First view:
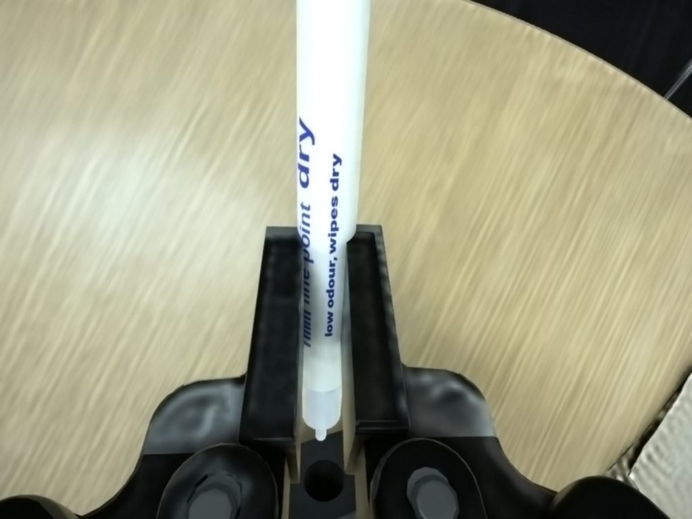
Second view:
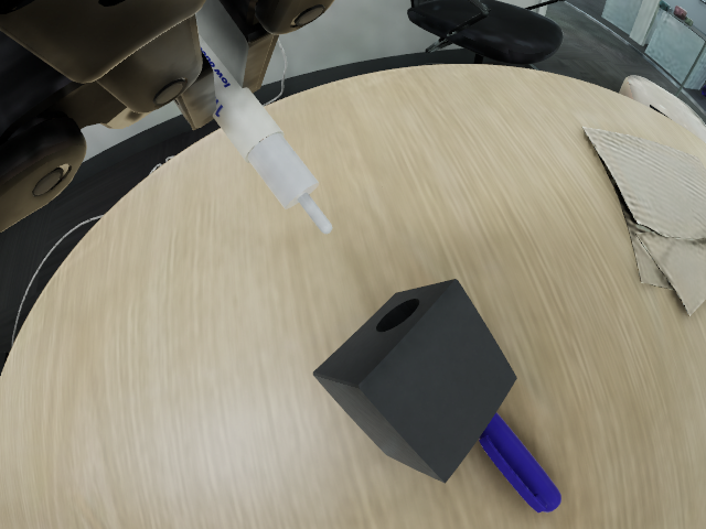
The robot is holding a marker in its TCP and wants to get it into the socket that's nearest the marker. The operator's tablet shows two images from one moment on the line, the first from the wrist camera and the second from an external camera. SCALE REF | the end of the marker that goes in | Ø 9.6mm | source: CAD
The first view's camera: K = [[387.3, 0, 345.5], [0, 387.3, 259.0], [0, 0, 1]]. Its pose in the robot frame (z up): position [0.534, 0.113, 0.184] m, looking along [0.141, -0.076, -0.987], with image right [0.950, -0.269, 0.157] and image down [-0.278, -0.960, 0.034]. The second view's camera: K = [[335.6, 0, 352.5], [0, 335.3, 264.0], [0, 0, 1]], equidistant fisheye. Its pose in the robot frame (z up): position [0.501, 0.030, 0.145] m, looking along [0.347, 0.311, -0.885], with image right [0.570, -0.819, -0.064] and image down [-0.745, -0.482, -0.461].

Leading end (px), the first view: (320, 438)
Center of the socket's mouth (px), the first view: (324, 479)
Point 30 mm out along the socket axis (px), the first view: (328, 419)
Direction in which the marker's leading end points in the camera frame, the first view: [-0.05, 0.85, 0.52]
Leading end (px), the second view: (329, 232)
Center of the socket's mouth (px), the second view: (397, 314)
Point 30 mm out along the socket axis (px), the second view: (323, 213)
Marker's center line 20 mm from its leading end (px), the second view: (277, 163)
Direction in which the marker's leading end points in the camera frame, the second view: [0.60, 0.79, 0.10]
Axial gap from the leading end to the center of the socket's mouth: 25.5 mm
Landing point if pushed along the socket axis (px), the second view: (395, 321)
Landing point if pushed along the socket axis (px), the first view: (318, 488)

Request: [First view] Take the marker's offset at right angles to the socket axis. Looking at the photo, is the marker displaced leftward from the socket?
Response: Yes

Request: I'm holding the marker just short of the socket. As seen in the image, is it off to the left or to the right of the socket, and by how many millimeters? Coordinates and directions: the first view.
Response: To the left, 1.7 mm

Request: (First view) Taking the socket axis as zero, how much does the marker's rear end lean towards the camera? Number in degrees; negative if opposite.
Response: -1

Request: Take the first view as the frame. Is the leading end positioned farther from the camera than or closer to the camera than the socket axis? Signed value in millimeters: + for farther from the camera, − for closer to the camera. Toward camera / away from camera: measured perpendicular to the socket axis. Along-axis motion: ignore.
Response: -2.6

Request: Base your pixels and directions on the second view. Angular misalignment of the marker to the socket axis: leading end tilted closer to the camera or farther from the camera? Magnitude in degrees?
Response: 1° closer
